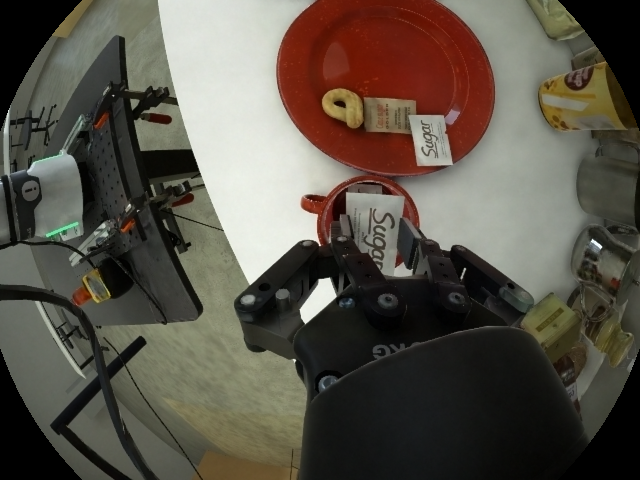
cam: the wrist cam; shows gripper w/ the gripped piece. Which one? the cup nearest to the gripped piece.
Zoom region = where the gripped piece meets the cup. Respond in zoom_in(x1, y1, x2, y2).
zoom_in(270, 110, 480, 320)
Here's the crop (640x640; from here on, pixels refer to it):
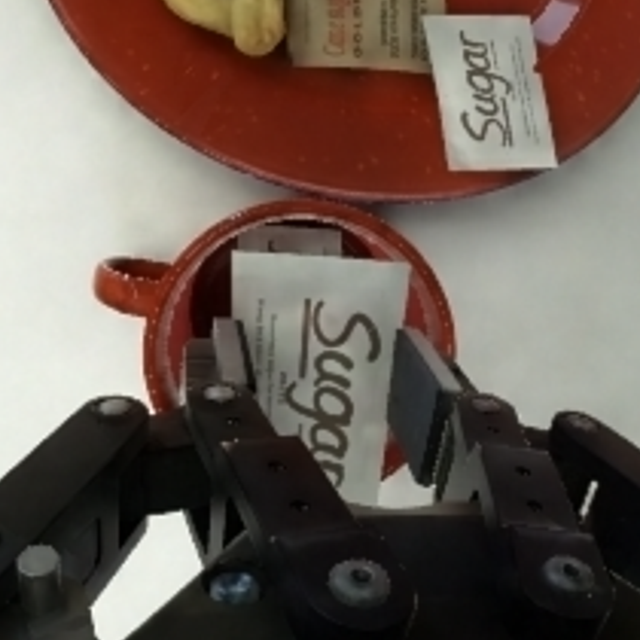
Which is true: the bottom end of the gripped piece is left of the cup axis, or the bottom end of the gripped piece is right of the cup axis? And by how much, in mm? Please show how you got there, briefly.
Leading end at [308, 391], cup at [301, 362]
Gap along the axis ≈ 32.9 mm
Pushed straight in, it lands at [302, 355]
Its miss has a component of 2.2 px right
Scale that way ≈ 3.52 px/mm
Offset = 2.2 / 3.52 = 0.6 mm
Answer: Right, 0.6 mm
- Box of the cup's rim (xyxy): [155, 213, 445, 496]
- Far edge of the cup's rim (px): [323, 494]
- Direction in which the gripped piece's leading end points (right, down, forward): [0.12, -0.28, 0.95]
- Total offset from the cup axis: 1.9 mm
